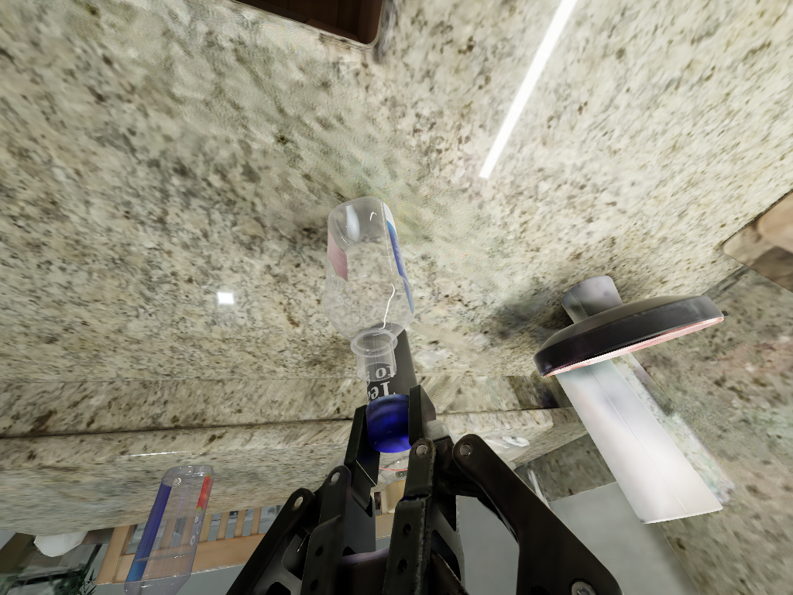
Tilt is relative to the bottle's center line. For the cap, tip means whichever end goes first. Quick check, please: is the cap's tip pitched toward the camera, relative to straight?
No
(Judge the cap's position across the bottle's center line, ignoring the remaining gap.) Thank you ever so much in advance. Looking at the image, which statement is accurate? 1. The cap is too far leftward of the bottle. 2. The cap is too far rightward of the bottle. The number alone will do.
2
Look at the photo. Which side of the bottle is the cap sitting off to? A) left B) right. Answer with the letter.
B
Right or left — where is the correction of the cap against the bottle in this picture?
Left
